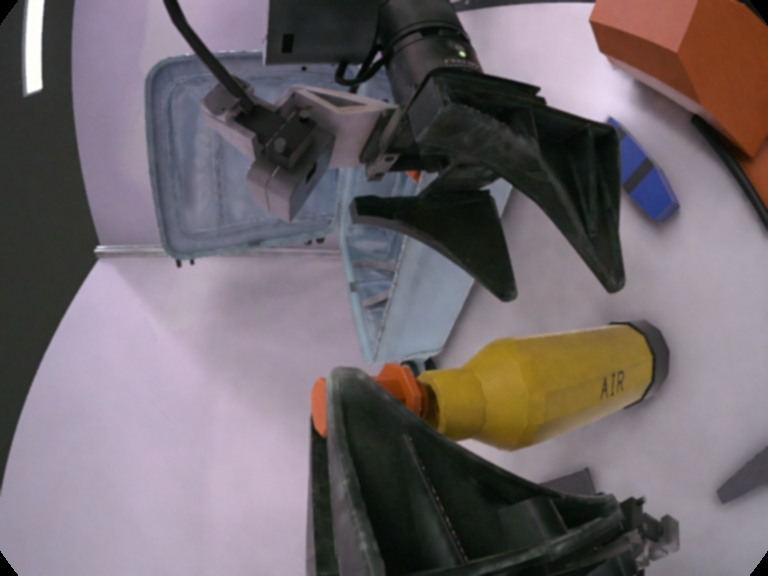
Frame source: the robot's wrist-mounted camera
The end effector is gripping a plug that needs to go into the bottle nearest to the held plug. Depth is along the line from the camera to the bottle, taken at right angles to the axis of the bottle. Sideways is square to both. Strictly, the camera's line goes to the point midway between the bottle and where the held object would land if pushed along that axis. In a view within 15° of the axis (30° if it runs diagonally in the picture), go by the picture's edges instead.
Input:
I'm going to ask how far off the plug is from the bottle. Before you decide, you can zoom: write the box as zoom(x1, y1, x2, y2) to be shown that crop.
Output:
zoom(320, 310, 500, 490)
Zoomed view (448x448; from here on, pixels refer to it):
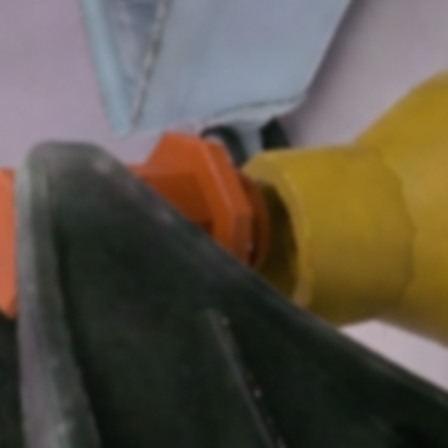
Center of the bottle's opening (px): [266, 247]
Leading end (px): [237, 223]
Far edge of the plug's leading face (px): [207, 227]
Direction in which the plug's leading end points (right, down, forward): [0.87, 0.09, 0.48]
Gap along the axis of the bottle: 5 mm
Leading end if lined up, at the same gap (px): [241, 251]
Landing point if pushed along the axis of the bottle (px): [263, 219]
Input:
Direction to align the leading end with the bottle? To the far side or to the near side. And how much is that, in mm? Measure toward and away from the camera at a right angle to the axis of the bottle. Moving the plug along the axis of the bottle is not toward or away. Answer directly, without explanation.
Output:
0 mm
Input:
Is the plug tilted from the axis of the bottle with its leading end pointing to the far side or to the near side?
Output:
Far side
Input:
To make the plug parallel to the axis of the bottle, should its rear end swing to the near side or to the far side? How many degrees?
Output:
13 degrees to the far side
